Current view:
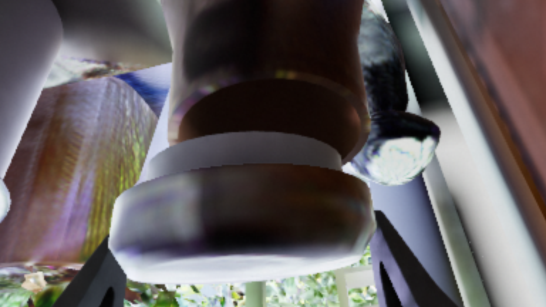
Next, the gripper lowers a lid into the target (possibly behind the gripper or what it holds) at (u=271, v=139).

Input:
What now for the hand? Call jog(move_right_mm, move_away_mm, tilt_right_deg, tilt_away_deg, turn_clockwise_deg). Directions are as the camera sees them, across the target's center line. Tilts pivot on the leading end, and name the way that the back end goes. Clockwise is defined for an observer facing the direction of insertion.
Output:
jog(9.2, 8.9, 0, -11, 0)
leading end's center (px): (247, 171)
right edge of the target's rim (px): (360, 136)
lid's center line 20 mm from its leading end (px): (248, 230)
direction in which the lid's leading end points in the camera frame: [-0.09, -0.86, 0.50]
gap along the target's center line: 18.9 mm
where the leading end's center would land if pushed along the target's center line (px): (247, 127)
